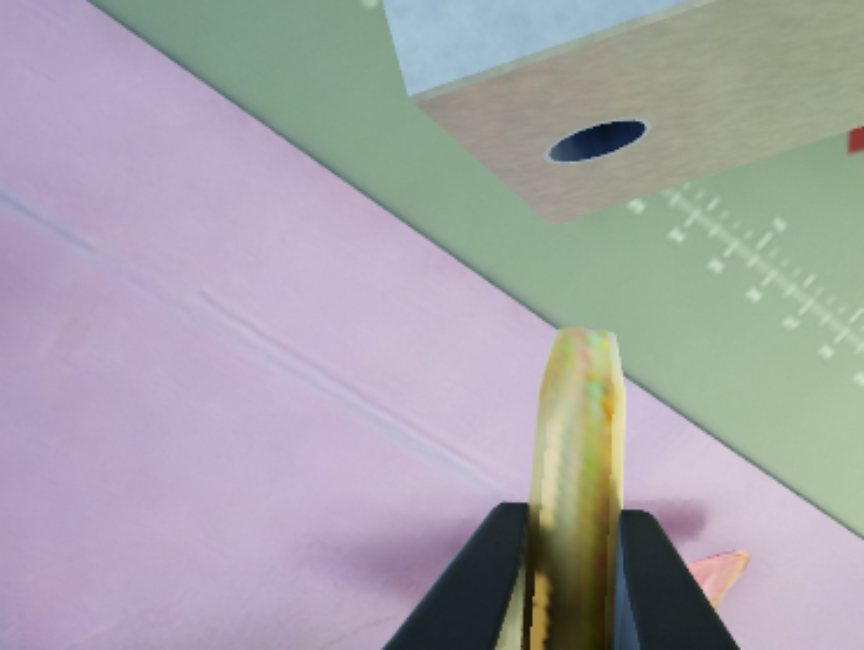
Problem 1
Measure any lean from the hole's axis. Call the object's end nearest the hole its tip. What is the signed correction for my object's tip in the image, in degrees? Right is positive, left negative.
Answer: -19°
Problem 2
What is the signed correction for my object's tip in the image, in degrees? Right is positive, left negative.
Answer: -19°
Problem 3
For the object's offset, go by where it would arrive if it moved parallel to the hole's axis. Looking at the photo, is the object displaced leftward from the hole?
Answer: Yes
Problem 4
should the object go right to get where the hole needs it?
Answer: yes
